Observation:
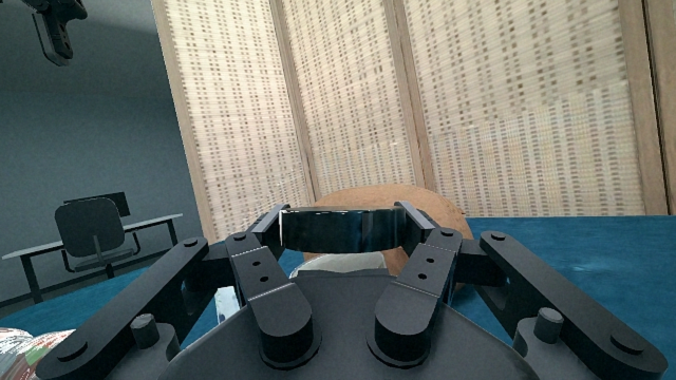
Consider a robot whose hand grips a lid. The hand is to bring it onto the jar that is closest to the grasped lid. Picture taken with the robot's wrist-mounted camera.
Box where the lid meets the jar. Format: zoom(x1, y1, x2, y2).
zoom(240, 130, 490, 380)
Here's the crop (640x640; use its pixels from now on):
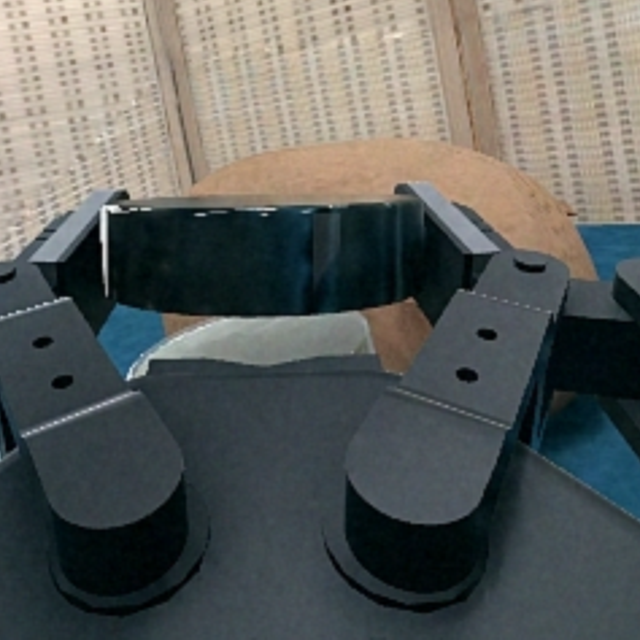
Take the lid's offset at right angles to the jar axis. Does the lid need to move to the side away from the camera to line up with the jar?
Yes
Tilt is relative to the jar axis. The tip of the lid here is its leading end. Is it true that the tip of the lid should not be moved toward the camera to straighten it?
Yes
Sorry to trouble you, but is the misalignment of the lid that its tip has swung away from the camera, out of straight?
No
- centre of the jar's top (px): [247, 344]
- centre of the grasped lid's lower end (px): [263, 283]
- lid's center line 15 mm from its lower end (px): [262, 210]
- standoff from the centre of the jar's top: 19 mm
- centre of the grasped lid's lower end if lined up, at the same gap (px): [230, 268]
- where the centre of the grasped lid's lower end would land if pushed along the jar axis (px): [282, 368]
